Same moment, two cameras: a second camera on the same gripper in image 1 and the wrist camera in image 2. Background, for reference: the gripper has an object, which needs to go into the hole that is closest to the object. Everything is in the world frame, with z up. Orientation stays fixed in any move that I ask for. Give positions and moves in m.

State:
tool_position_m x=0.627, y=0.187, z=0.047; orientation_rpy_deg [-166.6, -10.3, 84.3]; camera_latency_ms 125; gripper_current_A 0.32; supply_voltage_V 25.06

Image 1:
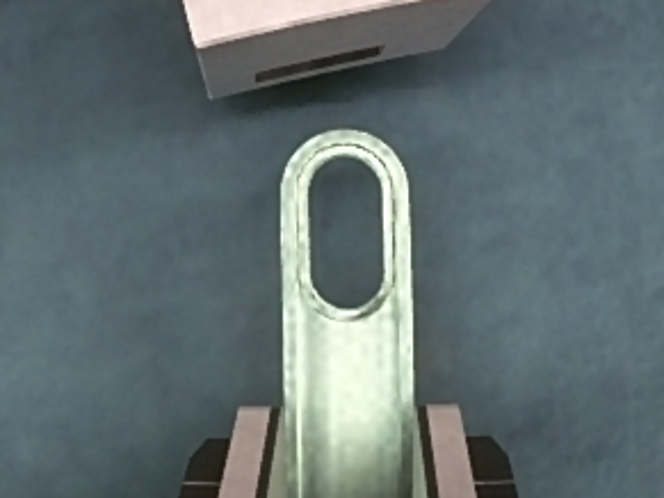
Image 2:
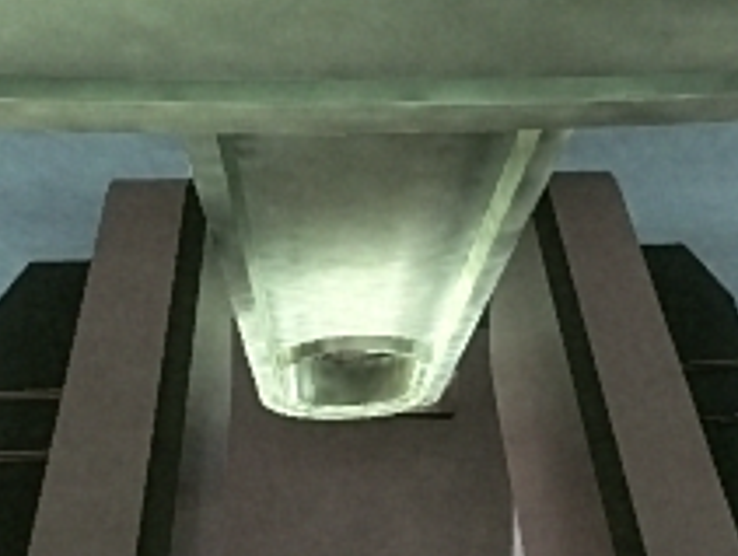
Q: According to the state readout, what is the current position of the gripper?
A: x=0.627, y=0.187, z=0.047

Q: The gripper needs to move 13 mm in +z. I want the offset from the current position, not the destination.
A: x=0.000, y=0.000, z=0.013
